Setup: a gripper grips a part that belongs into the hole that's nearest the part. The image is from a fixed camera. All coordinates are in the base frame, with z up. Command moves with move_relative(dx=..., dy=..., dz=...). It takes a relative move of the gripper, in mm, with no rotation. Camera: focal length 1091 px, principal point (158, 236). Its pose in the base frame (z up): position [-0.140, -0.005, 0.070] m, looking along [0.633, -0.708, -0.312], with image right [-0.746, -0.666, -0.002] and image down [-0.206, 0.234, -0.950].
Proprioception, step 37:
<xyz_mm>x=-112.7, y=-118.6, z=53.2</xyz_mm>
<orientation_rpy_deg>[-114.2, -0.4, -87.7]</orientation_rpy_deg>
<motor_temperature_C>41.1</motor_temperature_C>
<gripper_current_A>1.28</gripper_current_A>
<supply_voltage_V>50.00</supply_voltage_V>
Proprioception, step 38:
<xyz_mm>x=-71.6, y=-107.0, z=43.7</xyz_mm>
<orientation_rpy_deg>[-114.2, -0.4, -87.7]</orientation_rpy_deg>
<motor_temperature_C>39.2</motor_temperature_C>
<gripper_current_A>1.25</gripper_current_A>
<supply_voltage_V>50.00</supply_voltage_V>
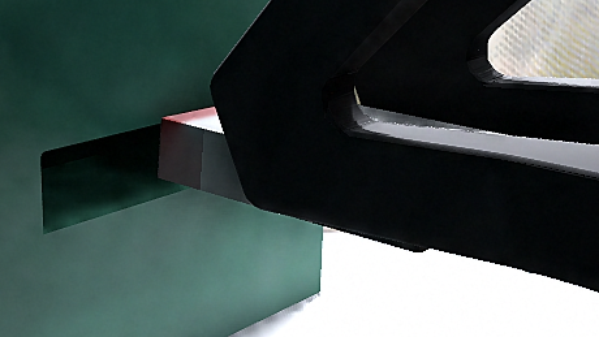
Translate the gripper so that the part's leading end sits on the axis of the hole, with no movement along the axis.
move_relative(dx=0.0, dy=15.9, dz=-1.6)
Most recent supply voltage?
50.00 V
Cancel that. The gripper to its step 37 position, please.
move_relative(dx=-41.1, dy=-11.6, dz=9.5)
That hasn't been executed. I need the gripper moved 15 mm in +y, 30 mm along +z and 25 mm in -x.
move_relative(dx=-25.0, dy=15.0, dz=30.0)
